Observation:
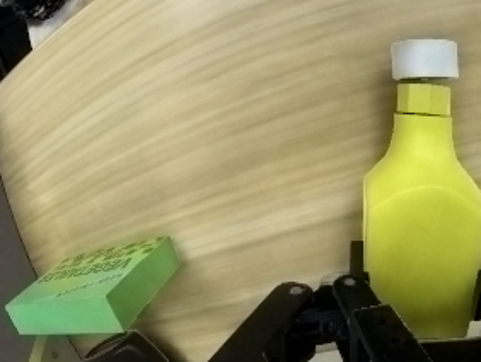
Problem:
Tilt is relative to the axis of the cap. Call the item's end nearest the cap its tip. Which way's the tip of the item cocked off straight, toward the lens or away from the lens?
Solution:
Away

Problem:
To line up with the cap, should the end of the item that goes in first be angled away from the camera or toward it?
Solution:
toward

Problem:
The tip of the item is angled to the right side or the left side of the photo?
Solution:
It is angled to the right side.
